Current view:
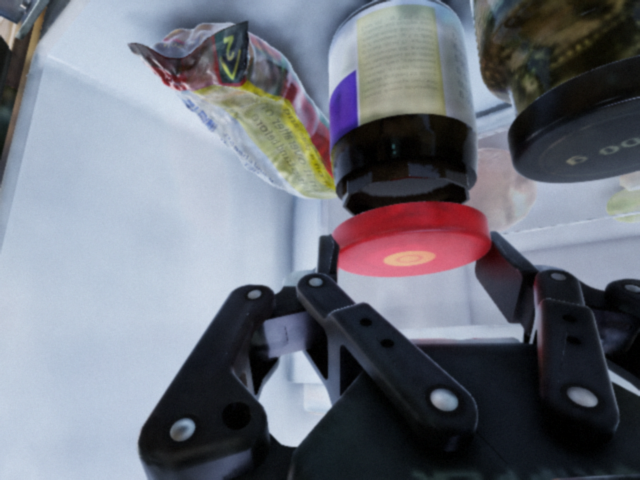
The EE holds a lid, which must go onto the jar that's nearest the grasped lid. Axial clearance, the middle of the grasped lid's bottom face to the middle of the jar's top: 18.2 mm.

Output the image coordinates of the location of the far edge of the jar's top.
(406, 222)
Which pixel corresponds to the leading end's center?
(406, 234)
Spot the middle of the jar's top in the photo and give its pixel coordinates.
(404, 203)
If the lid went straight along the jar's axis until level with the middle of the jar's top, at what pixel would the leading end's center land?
(403, 194)
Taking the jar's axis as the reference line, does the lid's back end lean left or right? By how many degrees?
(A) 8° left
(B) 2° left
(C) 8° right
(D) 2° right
D
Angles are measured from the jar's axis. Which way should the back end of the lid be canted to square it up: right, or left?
It should be canted left.
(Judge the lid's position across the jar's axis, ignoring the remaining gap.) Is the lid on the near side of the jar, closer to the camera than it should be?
Yes
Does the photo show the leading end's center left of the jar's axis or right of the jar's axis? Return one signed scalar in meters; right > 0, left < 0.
0.000
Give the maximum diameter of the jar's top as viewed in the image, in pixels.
127 px
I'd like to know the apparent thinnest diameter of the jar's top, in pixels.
45 px
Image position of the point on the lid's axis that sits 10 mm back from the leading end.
(408, 256)
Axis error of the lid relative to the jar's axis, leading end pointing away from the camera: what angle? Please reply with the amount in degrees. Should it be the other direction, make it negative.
4
